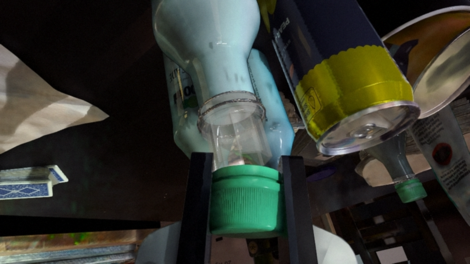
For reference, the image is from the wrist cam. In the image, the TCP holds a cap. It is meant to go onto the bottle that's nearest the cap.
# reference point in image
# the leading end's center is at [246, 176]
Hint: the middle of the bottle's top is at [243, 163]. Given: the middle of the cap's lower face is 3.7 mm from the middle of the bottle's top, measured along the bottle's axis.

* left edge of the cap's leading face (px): [211, 177]
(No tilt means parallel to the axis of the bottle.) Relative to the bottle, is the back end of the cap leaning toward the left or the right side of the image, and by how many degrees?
Toward the left side, 14 degrees
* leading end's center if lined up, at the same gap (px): [245, 173]
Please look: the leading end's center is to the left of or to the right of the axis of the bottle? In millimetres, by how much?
0.0 mm
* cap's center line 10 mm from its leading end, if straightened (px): [253, 204]
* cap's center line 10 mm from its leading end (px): [246, 205]
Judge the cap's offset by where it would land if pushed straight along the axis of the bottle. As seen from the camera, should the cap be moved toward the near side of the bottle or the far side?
near
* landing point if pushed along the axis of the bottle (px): [244, 167]
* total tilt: 14 degrees
